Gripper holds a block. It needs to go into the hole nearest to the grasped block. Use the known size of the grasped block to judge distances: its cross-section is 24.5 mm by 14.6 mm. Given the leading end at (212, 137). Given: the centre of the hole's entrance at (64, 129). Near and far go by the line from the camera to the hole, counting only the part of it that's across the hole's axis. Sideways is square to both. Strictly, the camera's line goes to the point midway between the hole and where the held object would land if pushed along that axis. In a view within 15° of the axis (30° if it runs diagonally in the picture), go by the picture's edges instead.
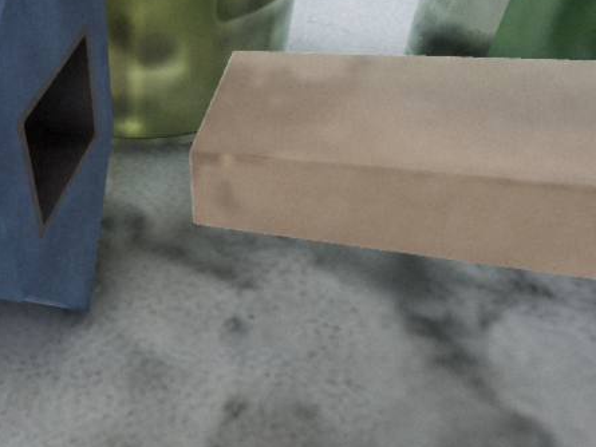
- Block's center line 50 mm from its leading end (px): (590, 169)
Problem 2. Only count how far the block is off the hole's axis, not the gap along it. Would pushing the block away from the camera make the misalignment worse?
Yes
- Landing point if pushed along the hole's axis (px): (76, 127)
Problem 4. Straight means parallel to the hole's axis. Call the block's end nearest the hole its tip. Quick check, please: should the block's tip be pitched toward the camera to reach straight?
Yes
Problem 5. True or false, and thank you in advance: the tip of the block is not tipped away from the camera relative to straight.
False
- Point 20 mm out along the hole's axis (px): (185, 139)
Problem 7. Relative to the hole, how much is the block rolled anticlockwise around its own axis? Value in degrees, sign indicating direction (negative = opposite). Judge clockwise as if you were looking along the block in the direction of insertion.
8
